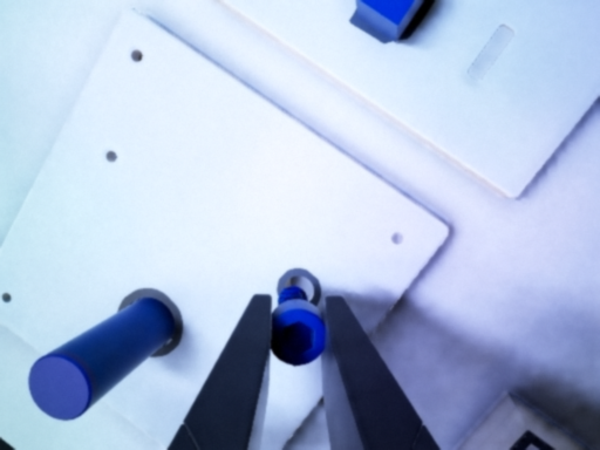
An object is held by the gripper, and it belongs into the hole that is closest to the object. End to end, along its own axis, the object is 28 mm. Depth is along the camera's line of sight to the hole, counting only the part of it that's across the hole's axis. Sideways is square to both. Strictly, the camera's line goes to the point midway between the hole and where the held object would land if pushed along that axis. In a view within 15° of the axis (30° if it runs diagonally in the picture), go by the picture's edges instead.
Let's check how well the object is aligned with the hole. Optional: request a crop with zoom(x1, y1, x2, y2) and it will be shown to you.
zoom(230, 260, 350, 380)
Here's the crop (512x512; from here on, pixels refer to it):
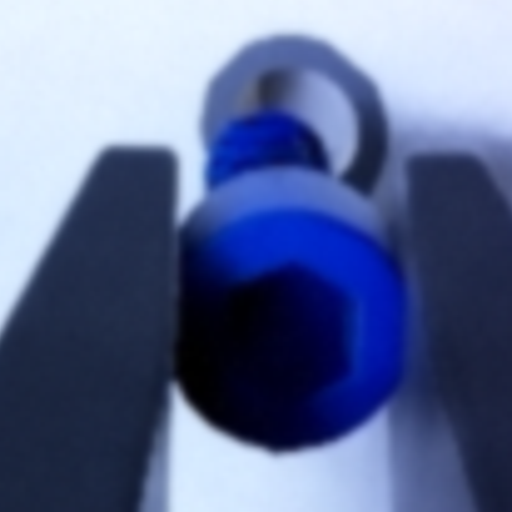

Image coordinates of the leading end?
(267, 170)

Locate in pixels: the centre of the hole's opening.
(293, 130)

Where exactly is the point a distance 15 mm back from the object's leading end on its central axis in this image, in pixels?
(277, 246)

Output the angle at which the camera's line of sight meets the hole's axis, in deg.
19.4

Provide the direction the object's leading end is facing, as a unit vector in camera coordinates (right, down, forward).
[-0.05, -0.12, 0.99]

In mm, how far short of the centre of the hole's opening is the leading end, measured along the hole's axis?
8.0 mm

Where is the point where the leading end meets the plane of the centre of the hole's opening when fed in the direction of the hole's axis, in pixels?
(289, 134)

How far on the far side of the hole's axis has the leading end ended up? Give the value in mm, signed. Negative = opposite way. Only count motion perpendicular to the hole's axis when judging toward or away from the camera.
0.4

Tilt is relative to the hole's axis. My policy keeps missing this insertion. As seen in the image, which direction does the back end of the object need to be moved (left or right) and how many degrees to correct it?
Left, 10.5 degrees

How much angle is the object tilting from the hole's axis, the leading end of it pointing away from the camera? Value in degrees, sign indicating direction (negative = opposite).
8.0

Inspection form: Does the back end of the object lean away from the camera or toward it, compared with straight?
The back end leans 8.0° toward the camera.

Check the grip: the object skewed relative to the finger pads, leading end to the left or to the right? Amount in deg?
0.0°
